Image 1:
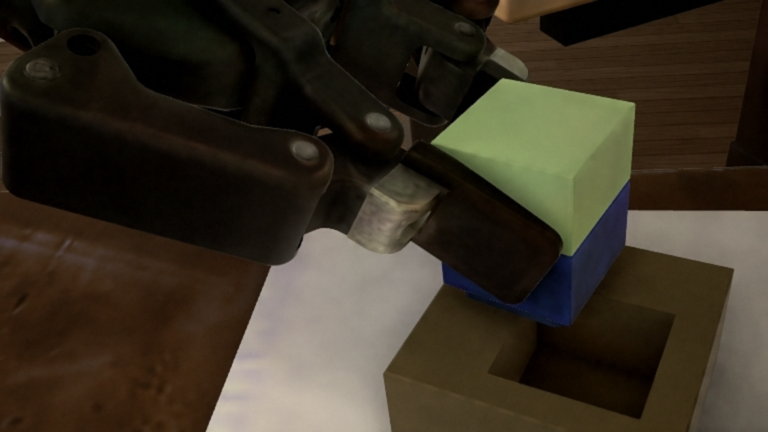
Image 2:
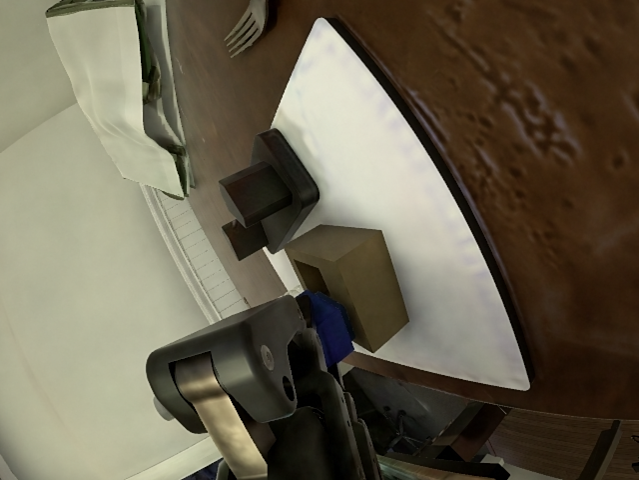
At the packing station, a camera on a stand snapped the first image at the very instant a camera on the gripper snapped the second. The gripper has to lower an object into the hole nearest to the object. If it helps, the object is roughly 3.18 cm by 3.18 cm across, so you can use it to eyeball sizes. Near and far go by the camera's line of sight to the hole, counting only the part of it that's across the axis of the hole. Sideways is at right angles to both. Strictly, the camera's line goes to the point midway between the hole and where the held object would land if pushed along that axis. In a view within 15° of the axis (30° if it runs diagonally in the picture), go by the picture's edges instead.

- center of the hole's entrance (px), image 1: [583, 343]
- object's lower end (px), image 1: [535, 279]
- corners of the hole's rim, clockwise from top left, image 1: [537, 280], [676, 314], [640, 419], [486, 373]
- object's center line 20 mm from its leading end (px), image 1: [534, 211]
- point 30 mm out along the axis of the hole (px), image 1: [589, 235]
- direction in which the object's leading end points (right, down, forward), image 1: [0.11, 0.81, 0.58]
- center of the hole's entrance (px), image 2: [315, 286]
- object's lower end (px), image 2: [336, 314]
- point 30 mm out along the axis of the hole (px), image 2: [273, 313]
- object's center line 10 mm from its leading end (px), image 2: [323, 324]
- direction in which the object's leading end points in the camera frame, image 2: [0.78, -0.48, 0.41]
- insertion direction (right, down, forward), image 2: [0.78, -0.47, 0.40]
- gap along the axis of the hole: 1.4 mm
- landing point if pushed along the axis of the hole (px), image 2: [338, 313]
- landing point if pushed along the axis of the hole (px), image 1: [535, 283]
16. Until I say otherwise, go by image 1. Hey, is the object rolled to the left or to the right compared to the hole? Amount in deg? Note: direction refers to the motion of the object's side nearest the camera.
7° left
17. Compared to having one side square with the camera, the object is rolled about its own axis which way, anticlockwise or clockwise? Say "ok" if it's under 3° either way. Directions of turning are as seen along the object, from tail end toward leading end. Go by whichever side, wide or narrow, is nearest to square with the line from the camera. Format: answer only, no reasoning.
clockwise
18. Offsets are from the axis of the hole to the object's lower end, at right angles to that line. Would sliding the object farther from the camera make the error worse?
Yes
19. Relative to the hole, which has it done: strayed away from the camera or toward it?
away
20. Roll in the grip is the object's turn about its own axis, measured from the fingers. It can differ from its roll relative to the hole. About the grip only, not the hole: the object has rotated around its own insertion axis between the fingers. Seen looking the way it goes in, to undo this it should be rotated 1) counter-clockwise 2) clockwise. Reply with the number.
1
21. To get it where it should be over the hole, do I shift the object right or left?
right
